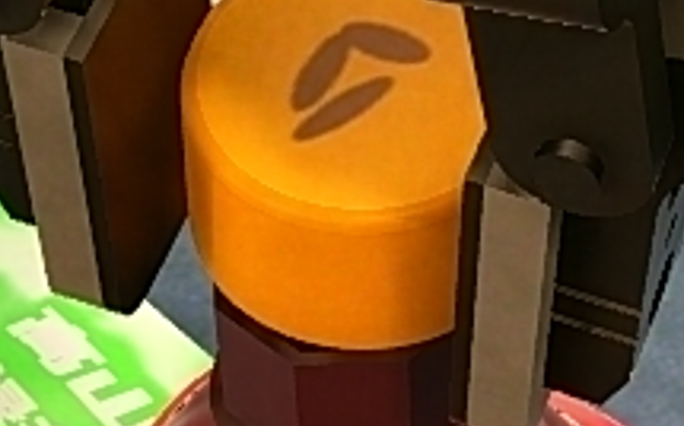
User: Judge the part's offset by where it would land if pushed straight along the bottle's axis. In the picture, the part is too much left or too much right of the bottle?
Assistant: Too much right

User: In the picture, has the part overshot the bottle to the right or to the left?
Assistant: It has overshot to the right.

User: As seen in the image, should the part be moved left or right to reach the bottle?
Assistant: Left

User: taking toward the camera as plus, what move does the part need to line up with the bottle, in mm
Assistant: +2.1 mm

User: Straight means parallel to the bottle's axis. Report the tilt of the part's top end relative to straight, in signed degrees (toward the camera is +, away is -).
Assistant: +6°

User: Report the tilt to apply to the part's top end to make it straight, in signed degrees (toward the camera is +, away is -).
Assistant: -6°

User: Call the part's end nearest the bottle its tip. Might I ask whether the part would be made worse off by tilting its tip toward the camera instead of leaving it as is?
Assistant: No
